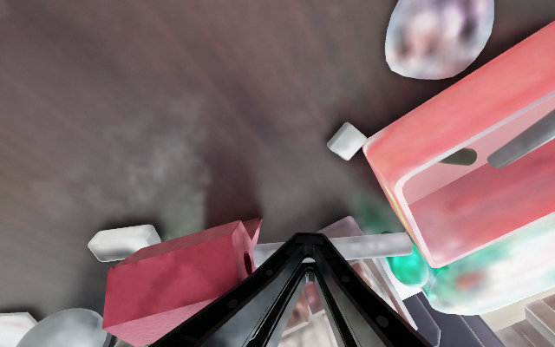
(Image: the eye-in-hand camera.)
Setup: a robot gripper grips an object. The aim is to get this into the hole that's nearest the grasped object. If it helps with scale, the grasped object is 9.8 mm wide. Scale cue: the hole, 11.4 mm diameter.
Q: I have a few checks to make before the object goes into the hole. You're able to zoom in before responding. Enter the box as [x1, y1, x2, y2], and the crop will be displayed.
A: [200, 220, 300, 320]
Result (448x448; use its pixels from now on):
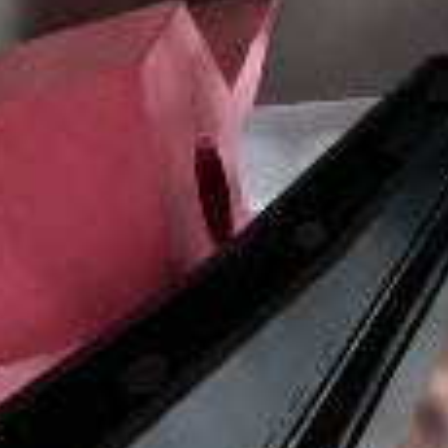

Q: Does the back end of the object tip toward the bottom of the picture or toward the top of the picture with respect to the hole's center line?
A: Down

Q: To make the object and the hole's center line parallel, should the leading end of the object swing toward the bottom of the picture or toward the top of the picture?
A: Down

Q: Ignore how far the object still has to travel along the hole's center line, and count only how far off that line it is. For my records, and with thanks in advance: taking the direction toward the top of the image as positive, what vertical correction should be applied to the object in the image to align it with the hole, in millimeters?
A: -2.3 mm

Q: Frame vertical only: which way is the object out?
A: Toward the top

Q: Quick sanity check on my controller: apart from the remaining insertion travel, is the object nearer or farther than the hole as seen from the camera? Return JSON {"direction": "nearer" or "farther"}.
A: {"direction": "farther"}

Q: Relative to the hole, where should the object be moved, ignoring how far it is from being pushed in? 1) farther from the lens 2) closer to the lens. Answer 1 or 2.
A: 2

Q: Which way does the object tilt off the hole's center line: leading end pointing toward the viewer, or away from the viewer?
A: Toward
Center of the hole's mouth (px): (214, 192)
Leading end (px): (244, 158)
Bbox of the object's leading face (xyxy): [236, 109, 251, 209]
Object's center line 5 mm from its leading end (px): (291, 154)
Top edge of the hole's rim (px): (202, 132)
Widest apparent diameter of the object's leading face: 100 px
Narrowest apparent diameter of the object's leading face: 15 px
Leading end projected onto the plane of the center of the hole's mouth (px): (218, 165)
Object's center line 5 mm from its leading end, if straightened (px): (290, 145)
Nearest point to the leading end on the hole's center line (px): (241, 184)
